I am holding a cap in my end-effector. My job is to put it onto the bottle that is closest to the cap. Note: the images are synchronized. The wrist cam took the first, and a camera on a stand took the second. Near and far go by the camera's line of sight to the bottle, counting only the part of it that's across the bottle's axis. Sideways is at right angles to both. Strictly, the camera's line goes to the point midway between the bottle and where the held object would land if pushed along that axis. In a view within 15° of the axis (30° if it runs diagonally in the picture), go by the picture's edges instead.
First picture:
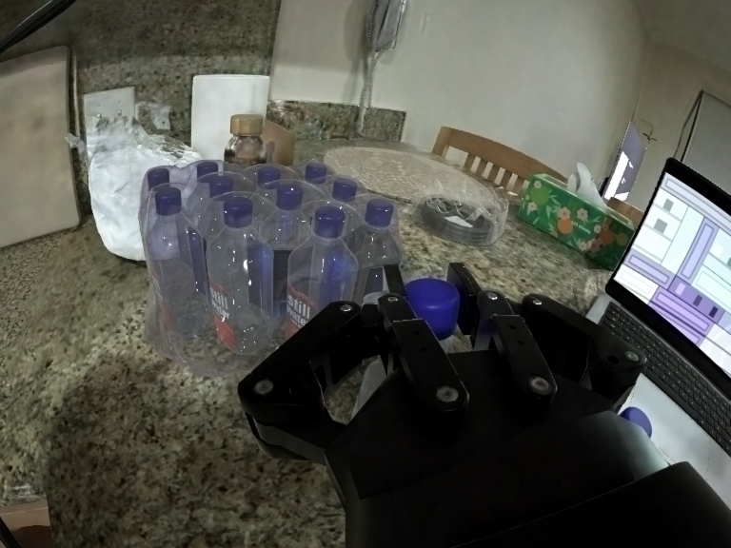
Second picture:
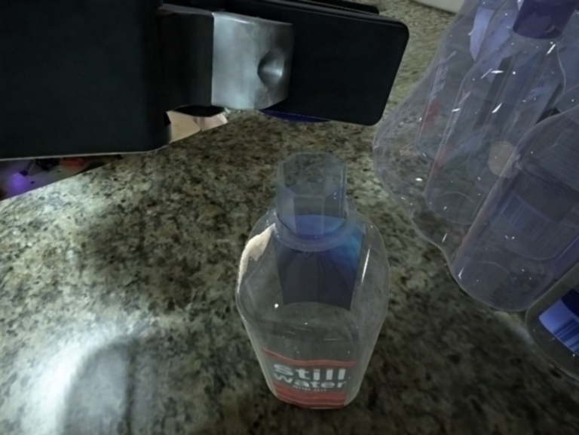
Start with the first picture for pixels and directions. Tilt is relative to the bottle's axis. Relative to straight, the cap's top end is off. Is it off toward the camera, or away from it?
away
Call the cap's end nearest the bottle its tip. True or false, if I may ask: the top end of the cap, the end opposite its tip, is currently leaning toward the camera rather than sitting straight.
False
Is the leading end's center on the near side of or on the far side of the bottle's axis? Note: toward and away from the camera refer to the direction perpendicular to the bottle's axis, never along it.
Near side
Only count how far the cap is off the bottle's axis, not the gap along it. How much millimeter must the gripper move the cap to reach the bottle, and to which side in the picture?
7.5 mm to the right
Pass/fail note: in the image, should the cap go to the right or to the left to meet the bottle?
To the right
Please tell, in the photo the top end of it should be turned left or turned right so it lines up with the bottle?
right
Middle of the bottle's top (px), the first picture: (434, 343)
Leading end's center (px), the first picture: (427, 324)
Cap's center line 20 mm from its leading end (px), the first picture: (430, 290)
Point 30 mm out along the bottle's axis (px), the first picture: (453, 303)
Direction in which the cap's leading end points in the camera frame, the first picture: [0.04, 0.90, 0.44]
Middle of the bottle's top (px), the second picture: (311, 172)
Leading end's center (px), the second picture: (298, 104)
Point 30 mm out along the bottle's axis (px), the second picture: (310, 79)
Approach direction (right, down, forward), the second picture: [0.06, 0.66, 0.75]
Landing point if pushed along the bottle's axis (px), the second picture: (300, 152)
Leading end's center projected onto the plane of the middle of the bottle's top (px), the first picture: (418, 347)
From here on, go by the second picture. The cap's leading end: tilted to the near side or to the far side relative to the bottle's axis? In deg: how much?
Near side, 12.2°
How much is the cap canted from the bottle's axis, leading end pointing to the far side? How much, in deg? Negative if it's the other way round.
-12.2
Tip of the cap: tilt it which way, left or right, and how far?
9.3° to the right
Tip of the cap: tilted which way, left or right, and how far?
9.3° to the left
